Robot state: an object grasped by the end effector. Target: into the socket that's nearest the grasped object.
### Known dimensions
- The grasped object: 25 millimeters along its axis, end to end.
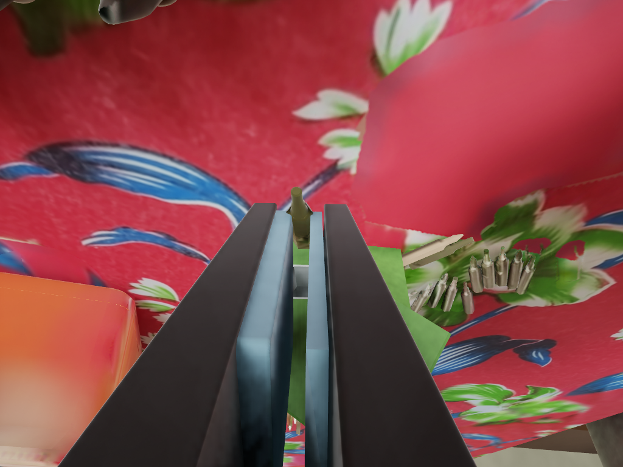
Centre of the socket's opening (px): [304, 281]
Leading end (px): [303, 241]
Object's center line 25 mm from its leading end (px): [296, 190]
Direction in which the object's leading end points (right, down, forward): [0.03, 0.33, 0.94]
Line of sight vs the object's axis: 18 degrees
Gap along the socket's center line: 14.9 mm
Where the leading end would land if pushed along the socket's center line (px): [306, 267]

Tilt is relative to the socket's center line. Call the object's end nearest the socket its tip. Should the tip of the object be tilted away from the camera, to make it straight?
No

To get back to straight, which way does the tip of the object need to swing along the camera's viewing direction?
Toward the camera

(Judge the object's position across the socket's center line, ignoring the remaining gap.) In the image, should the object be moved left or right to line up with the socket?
Left

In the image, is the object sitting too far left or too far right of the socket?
Right

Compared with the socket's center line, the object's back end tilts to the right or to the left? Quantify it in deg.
Left, 1 degree

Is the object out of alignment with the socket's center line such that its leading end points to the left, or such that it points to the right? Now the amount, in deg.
Right, 1 degree

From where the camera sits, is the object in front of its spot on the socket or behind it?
behind

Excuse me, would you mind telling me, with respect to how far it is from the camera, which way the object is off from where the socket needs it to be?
Too far from the camera
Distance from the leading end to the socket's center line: 3.8 mm
